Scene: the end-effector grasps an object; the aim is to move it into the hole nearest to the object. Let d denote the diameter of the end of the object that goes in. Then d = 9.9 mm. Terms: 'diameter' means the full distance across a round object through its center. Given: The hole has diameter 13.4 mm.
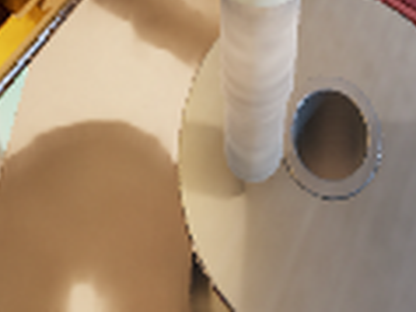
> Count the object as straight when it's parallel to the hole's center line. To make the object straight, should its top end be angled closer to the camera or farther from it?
It should be angled closer to the camera.
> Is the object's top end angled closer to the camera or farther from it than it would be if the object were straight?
It's angled farther from the camera.
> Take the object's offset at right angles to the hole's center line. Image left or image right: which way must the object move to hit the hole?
Image right
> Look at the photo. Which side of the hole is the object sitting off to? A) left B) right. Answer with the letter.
A
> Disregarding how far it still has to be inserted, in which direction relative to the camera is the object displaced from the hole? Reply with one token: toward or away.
toward
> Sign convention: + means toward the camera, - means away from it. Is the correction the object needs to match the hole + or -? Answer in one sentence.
The correction is -.
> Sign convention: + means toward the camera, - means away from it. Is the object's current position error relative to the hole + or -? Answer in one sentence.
The error is +.
